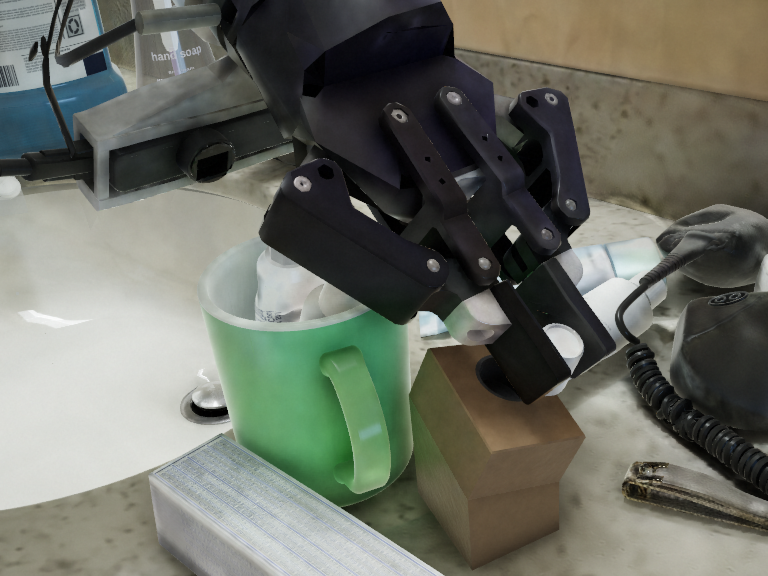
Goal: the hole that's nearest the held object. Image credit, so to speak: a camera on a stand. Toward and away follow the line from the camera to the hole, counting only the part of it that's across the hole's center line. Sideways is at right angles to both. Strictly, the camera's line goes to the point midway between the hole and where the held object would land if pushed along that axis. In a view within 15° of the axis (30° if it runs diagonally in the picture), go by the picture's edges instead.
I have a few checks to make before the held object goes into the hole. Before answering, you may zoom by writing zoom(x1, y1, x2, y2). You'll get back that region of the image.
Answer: zoom(470, 300, 660, 490)
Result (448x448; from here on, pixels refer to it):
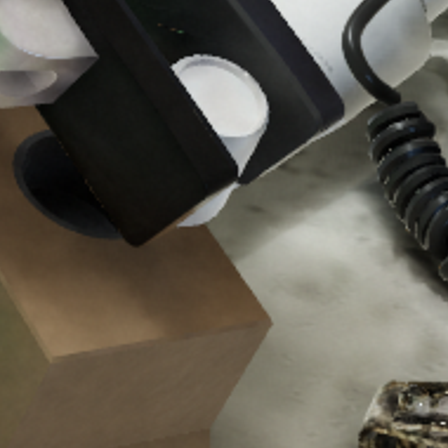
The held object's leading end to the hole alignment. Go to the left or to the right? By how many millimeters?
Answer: left, 10 mm
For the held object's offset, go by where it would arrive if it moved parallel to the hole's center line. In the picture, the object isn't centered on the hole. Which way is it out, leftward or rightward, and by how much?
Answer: Rightward, 10 mm
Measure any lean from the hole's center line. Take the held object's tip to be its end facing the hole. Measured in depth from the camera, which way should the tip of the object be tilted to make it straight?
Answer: Toward the camera
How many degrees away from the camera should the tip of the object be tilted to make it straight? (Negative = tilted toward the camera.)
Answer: -8.2°
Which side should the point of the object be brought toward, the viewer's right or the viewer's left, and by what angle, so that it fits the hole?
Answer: The viewer's right, 3.5°
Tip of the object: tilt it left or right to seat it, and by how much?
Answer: Right by 3.5°
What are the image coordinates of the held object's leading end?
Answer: (165, 176)
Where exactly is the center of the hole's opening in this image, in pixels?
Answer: (86, 182)
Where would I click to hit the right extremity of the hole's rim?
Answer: (149, 214)
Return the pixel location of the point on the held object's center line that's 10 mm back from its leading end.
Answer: (192, 136)
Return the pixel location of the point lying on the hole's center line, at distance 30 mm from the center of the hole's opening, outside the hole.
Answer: (160, 32)
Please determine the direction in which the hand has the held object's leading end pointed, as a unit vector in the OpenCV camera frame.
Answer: [-0.26, 0.64, 0.72]
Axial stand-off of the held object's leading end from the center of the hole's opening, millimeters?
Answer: 6 mm
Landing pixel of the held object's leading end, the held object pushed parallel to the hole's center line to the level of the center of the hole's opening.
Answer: (150, 204)
